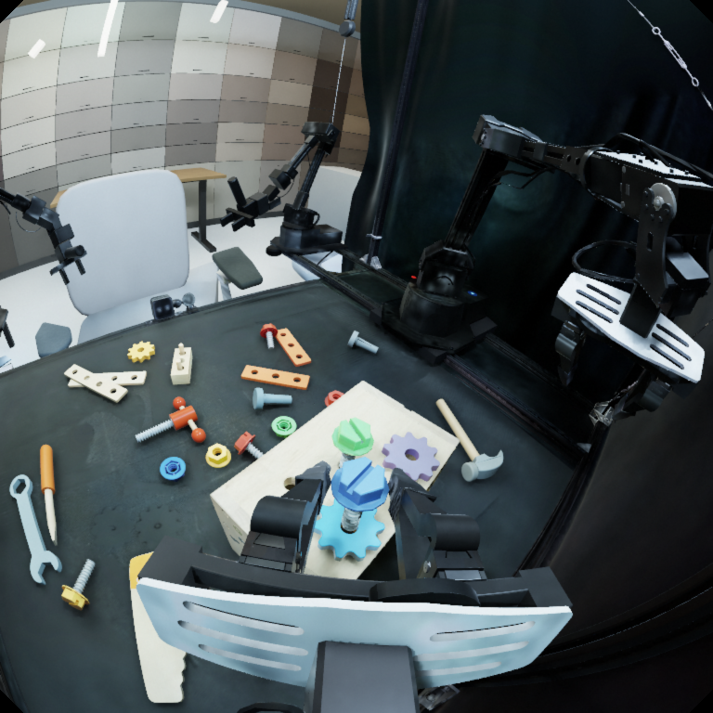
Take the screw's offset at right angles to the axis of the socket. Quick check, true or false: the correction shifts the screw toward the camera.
False
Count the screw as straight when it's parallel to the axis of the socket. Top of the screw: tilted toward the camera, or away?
Away
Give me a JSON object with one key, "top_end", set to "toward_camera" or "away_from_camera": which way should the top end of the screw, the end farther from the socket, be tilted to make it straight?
{"top_end": "toward_camera"}
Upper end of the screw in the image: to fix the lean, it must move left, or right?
right
